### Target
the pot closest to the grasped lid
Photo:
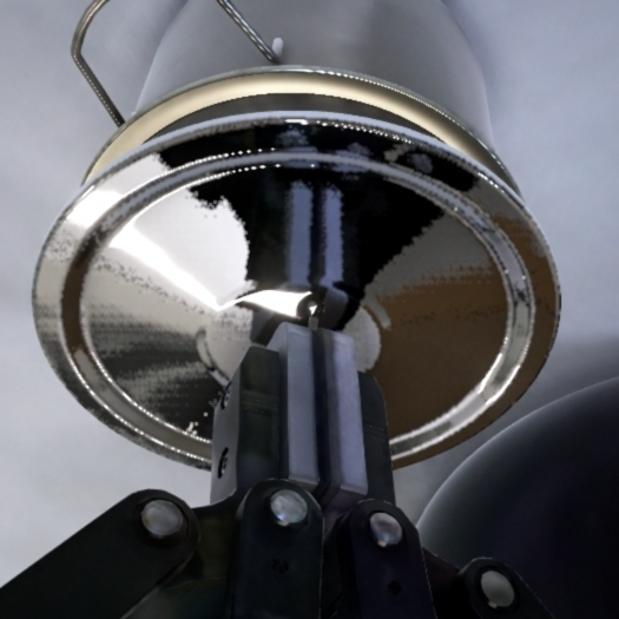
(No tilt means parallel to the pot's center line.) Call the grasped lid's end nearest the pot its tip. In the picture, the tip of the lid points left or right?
left
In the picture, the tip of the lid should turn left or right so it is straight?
right
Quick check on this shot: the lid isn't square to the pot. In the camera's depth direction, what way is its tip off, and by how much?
Toward the camera, 3°
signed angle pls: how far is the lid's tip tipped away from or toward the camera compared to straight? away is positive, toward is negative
-3°
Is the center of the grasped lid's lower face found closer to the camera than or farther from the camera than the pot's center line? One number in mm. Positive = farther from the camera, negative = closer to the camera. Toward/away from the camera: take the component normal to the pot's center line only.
-5
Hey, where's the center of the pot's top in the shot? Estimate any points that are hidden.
(299, 284)
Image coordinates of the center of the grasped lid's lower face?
(295, 333)
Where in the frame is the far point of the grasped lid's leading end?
(280, 473)
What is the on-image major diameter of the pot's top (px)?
467 px
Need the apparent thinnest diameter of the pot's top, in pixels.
359 px
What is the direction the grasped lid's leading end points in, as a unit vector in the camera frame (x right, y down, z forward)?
[0.01, -0.77, 0.64]
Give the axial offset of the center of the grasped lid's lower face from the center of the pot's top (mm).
20 mm
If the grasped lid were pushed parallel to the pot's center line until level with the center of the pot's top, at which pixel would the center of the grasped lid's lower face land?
(302, 268)
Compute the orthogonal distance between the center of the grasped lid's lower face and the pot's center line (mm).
5 mm
